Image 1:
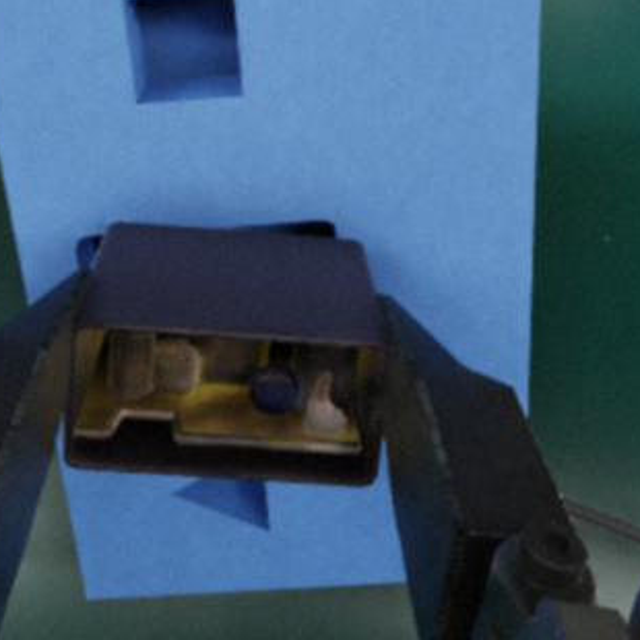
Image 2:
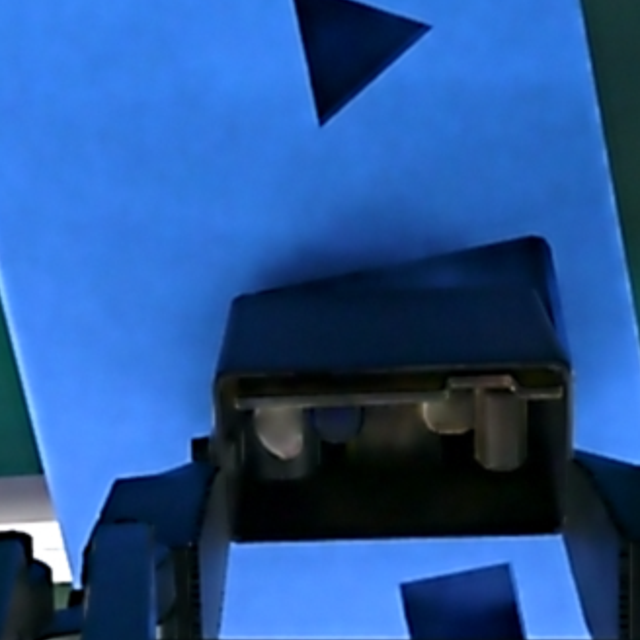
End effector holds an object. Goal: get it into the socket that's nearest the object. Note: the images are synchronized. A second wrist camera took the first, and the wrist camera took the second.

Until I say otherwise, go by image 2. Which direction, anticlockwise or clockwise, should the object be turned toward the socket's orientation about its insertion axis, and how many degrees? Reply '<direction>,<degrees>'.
anticlockwise,10
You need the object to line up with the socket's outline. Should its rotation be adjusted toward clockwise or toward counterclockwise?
It should be adjusted toward counterclockwise.
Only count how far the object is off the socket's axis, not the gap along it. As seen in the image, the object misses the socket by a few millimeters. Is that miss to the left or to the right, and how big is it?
To the left, 3.9 mm
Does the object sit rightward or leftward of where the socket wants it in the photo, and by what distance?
Leftward, 3.9 mm
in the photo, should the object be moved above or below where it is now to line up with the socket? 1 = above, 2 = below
1
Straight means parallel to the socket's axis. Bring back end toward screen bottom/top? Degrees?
Toward screen top, 4°
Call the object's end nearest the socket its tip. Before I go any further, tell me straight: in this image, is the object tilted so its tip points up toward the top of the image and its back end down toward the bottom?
Yes
